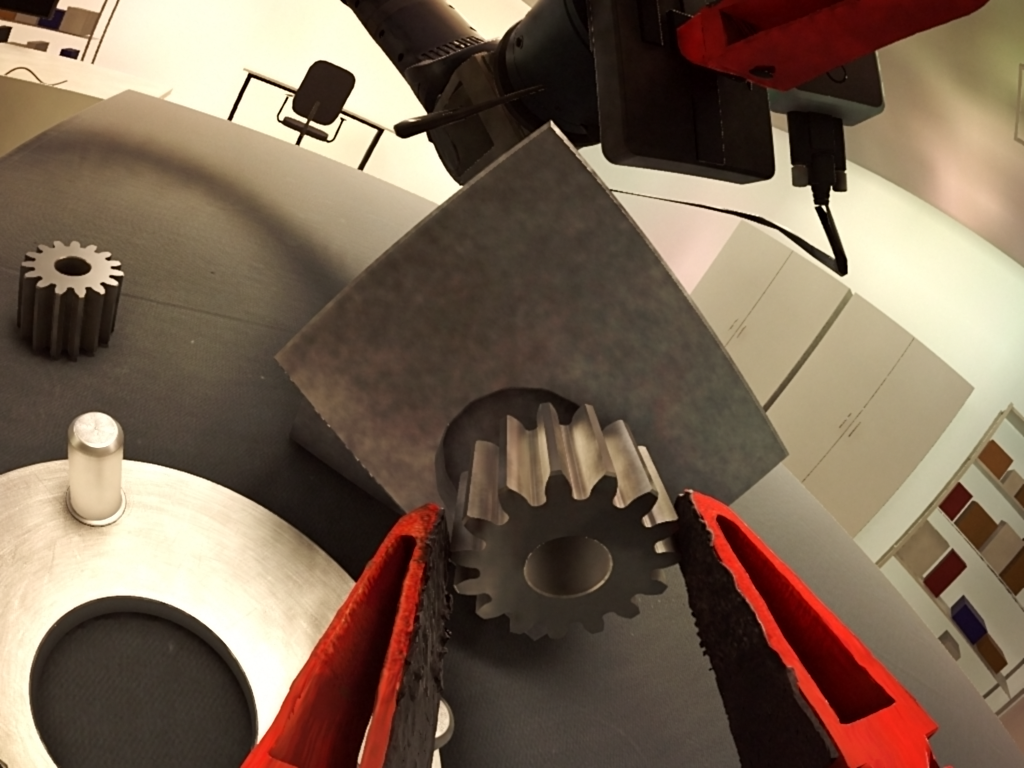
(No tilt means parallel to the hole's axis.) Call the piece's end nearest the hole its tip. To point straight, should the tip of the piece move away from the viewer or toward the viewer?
away
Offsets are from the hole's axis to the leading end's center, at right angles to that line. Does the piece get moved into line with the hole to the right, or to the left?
left
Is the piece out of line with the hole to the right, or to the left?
right
